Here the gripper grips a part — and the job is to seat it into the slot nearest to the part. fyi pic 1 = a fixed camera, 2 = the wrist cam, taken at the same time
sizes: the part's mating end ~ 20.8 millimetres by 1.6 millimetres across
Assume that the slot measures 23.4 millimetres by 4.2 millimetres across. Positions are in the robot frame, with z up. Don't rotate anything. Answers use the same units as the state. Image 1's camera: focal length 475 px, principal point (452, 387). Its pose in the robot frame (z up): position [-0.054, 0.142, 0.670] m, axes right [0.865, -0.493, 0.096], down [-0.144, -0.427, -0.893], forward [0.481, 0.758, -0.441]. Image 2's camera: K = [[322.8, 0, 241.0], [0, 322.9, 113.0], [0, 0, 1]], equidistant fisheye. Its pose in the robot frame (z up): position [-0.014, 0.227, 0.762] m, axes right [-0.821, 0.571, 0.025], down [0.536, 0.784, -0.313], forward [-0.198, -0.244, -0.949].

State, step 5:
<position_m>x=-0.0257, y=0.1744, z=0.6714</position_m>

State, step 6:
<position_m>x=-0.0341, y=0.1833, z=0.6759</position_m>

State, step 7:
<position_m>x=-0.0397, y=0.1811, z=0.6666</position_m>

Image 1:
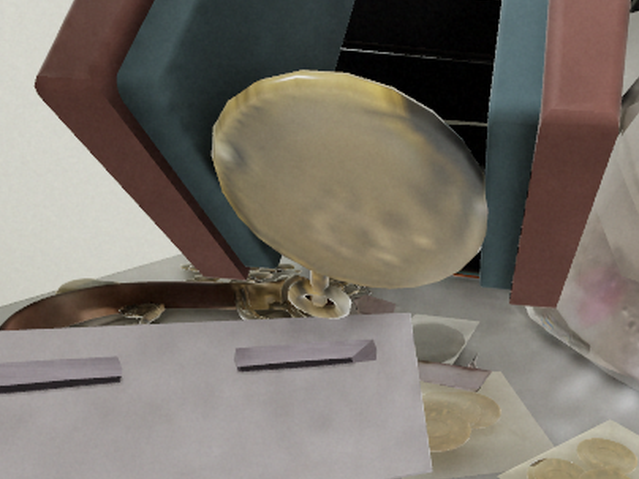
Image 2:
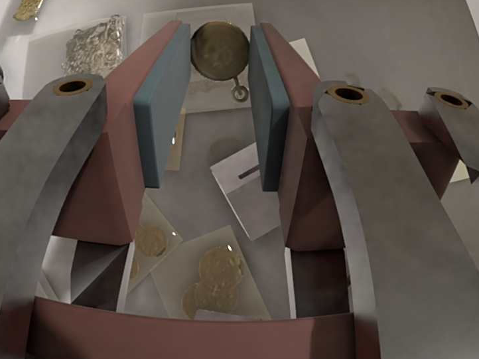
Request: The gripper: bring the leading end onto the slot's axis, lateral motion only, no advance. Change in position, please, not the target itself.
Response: x=0.0024, y=-0.0005, z=-0.0004

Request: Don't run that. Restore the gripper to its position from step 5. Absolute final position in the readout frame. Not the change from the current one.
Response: x=-0.0257, y=0.1744, z=0.6714

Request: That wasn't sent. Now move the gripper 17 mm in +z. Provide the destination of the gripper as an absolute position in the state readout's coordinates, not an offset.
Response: x=-0.0397, y=0.1811, z=0.6836
